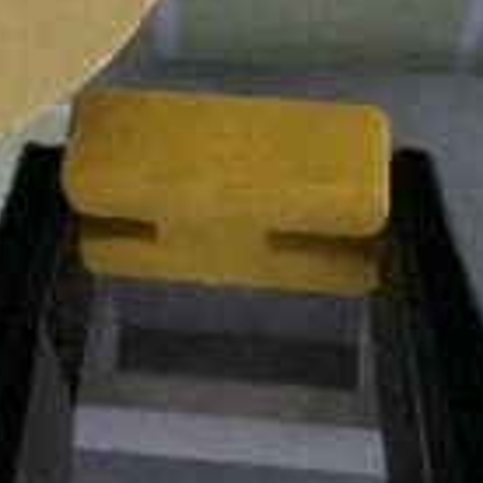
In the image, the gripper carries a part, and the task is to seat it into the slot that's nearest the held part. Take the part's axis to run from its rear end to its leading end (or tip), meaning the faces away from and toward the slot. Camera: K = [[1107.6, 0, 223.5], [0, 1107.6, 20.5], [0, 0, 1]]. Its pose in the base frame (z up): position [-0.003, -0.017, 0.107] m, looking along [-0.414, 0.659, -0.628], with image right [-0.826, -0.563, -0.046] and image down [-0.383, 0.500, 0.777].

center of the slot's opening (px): (233, 335)
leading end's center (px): (231, 243)
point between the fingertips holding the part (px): (230, 184)
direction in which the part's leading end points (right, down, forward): [0.03, 0.64, 0.76]
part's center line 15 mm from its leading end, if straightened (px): (228, 178)
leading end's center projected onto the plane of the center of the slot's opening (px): (236, 322)
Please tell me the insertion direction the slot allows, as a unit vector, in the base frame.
[-0.59, 0.81, 0.00]
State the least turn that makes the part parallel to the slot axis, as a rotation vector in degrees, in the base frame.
[-1, -1, 0]
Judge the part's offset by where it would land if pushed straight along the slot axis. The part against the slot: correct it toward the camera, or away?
toward the camera
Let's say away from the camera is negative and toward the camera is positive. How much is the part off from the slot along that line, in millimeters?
-1.8 mm
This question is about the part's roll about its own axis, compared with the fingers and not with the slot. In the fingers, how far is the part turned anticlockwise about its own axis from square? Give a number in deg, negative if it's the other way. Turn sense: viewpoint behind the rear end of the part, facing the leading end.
-4
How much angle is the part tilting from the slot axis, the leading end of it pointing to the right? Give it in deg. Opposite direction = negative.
0
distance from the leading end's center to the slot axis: 1.9 mm
